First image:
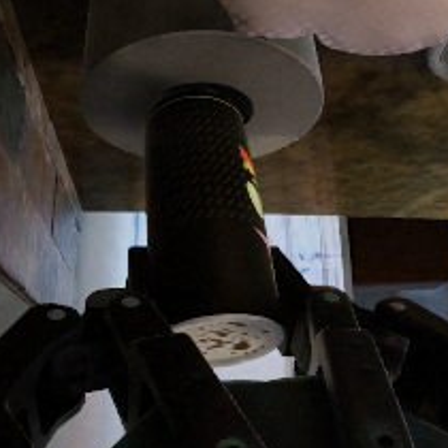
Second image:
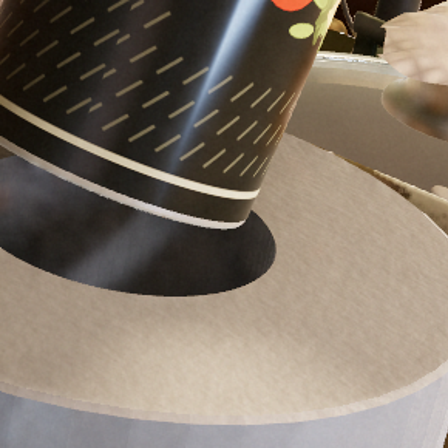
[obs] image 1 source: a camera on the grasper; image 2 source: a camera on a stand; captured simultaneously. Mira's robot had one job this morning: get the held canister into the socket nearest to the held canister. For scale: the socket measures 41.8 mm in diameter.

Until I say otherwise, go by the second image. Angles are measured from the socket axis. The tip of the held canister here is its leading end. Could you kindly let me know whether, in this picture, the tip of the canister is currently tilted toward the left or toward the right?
The tip is tilted toward the left.

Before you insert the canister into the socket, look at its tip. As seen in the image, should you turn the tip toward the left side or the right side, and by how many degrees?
The right side, 11 degrees

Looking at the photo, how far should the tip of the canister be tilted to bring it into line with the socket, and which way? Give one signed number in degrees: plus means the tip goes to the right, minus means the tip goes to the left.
11°

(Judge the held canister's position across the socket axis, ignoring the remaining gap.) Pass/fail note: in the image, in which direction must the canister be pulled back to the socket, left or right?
Right

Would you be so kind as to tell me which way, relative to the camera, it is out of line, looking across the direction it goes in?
Away from the camera

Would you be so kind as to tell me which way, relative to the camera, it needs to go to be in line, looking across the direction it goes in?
Toward the camera

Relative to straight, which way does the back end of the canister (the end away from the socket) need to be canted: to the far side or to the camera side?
Camera side

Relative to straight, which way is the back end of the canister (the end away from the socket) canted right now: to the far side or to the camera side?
Far side

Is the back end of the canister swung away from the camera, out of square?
Yes
